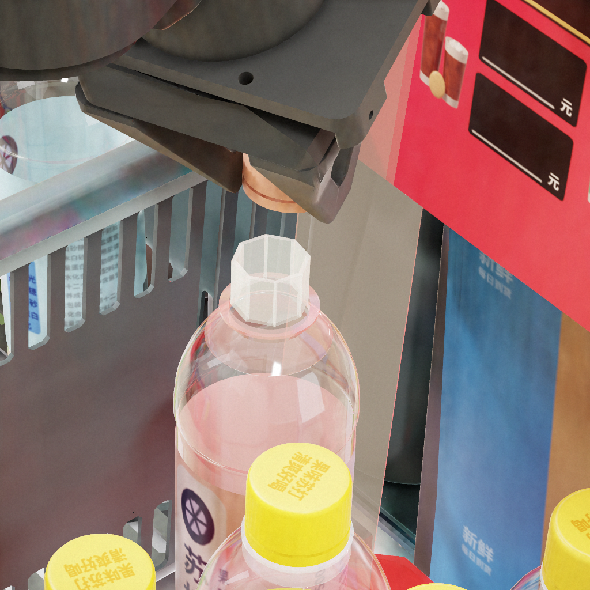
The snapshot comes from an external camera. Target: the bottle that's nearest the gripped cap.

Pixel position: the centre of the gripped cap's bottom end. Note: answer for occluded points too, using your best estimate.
(292, 182)
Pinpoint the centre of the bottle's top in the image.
(270, 258)
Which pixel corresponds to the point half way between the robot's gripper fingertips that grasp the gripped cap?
(289, 189)
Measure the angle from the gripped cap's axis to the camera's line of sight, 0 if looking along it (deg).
53°
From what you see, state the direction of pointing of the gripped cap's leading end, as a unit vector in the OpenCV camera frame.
[-0.02, 0.77, 0.64]
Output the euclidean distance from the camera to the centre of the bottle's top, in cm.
72.5 cm
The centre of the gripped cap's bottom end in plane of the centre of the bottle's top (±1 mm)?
no
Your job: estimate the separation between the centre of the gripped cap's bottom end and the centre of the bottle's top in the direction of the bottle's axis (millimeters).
33 mm
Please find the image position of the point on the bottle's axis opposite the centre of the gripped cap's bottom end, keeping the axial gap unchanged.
(273, 171)
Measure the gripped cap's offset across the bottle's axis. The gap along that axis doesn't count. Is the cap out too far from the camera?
No
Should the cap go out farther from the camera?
Yes
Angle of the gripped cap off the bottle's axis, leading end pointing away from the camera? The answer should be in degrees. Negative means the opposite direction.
0
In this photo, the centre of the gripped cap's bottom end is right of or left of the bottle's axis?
right
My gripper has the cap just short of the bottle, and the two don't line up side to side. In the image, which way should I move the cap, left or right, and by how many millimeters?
Left, 6 mm
